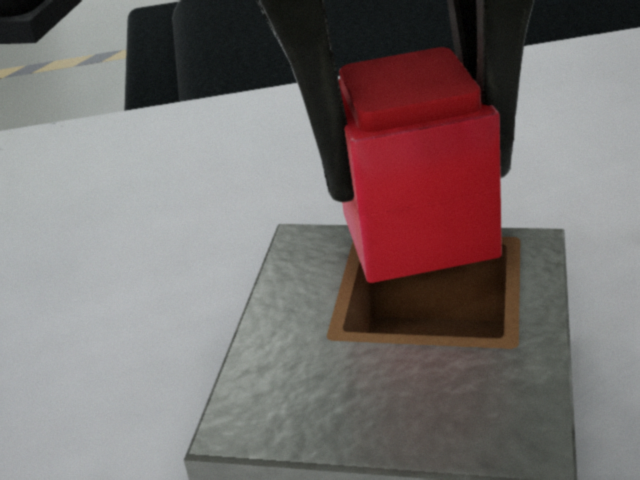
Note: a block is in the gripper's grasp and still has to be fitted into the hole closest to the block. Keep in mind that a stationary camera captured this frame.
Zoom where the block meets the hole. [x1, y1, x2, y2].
[250, 50, 620, 420]
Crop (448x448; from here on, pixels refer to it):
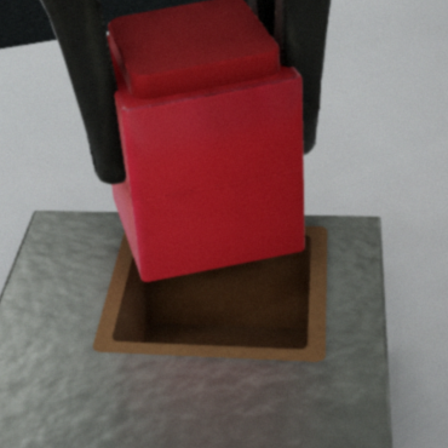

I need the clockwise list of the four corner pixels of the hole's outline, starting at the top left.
x=139, y=231, x=311, y=235, x=307, y=349, x=111, y=341

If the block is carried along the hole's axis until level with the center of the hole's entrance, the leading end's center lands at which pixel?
x=205, y=246

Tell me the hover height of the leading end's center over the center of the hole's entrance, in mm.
6 mm

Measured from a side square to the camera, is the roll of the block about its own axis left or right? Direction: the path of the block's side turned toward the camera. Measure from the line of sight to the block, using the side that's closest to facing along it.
right

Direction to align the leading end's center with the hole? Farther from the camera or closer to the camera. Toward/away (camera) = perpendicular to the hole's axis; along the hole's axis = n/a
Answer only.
closer

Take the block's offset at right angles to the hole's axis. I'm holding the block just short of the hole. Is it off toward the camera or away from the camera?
It's off away from the camera.

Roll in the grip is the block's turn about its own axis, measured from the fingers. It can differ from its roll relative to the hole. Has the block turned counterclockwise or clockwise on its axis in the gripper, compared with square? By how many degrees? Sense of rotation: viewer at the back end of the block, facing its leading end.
counterclockwise, 5 degrees

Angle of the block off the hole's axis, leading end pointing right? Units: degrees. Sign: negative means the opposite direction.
1

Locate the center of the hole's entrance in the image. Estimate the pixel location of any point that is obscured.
x=216, y=285

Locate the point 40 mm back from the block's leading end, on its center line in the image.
x=189, y=37

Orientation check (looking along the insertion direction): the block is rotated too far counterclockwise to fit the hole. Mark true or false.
True

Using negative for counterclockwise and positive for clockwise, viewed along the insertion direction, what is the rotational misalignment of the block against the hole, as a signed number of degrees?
-20°

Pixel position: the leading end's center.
x=204, y=221

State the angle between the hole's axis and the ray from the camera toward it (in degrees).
52 degrees
